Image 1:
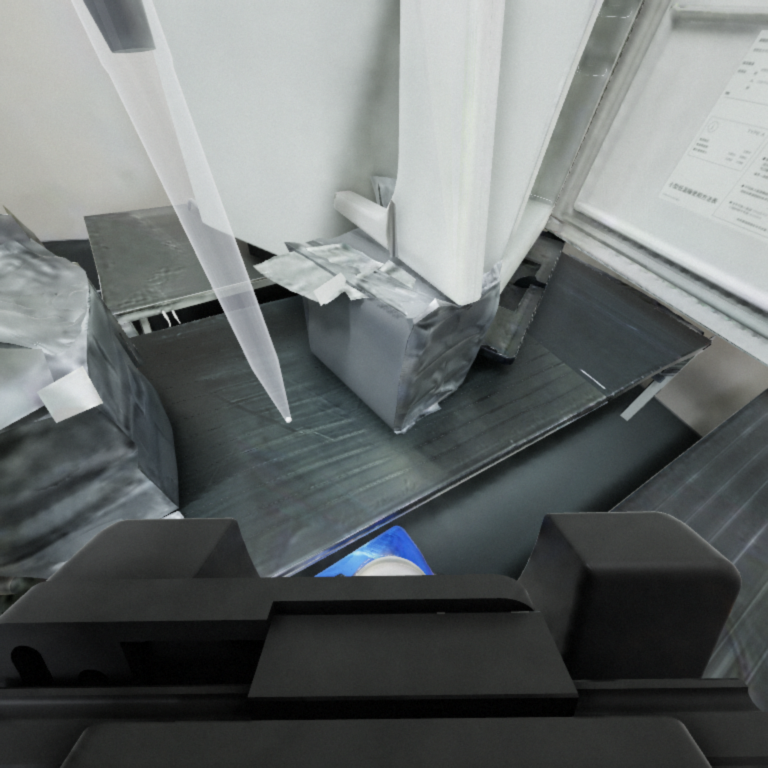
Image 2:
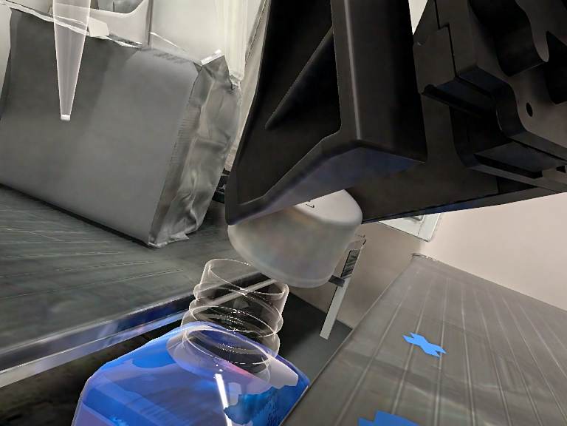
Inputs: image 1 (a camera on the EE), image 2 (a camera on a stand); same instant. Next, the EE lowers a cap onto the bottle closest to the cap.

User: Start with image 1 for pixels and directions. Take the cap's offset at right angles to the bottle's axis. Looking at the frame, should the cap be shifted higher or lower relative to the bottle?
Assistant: Higher

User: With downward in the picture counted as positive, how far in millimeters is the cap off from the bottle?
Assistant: +10.2 mm

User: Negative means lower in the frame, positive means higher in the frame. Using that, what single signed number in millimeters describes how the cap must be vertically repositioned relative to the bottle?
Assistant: +10.2 mm

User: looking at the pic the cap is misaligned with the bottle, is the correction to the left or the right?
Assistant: to the left

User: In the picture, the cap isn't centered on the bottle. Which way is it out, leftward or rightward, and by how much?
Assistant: Rightward, 2.1 mm

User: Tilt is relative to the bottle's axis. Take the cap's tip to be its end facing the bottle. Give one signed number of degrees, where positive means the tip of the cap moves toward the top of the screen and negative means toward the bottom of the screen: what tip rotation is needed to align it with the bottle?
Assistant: -19

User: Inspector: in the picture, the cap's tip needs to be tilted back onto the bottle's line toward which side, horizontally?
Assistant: Left
